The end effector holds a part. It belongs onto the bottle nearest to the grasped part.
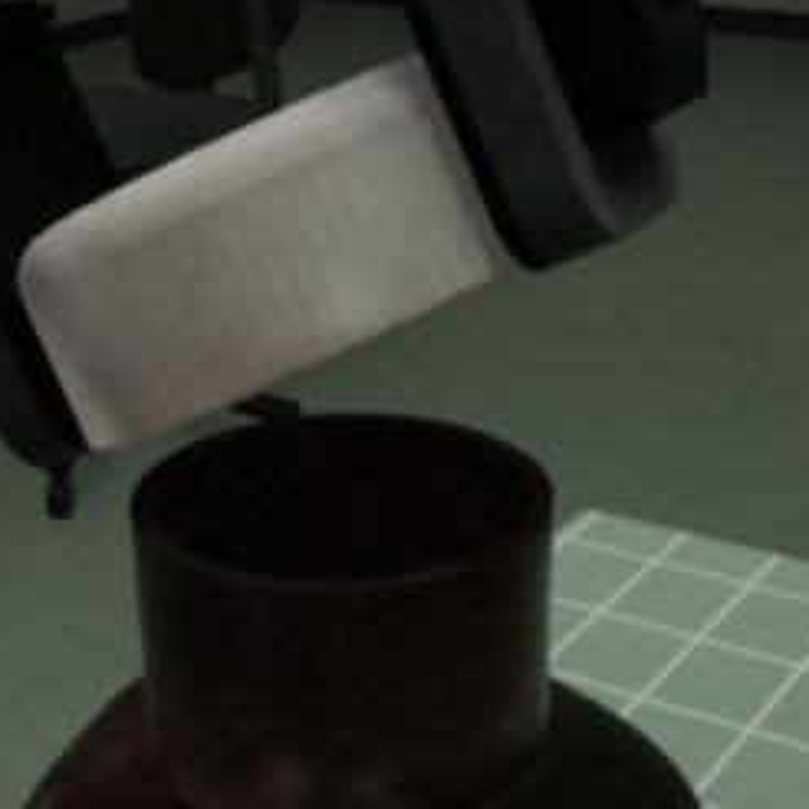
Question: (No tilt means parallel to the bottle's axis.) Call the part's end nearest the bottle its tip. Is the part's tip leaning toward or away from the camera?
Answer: It's leaning toward the camera.
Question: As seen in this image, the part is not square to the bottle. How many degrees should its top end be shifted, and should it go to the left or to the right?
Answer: 23 degrees, to the right
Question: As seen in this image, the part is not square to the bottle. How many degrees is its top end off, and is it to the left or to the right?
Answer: 23 degrees, to the left
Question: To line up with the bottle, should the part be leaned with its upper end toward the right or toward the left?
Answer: Its upper end should be leaned toward the right.
